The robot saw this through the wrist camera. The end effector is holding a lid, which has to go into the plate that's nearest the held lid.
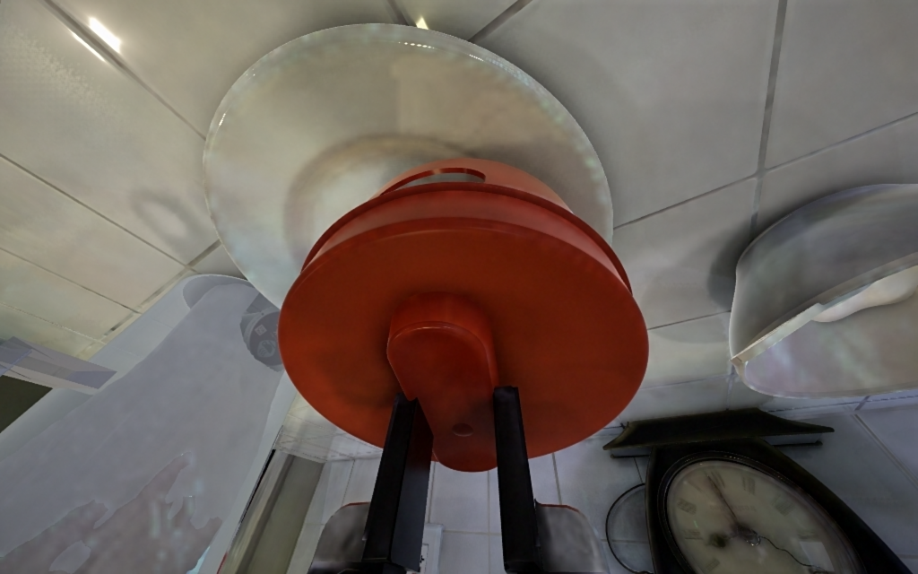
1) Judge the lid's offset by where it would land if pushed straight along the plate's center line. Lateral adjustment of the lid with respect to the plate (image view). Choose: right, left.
Left
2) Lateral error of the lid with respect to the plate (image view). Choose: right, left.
Right
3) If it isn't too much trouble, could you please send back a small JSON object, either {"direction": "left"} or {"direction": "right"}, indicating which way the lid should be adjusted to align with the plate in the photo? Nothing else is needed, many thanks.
{"direction": "left"}
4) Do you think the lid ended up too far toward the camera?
Yes
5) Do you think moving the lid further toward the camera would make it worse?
Yes
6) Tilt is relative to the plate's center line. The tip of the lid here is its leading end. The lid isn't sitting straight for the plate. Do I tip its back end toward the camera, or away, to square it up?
Away
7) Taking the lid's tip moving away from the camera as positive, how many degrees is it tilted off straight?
11°
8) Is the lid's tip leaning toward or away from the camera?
It's leaning away from the camera.
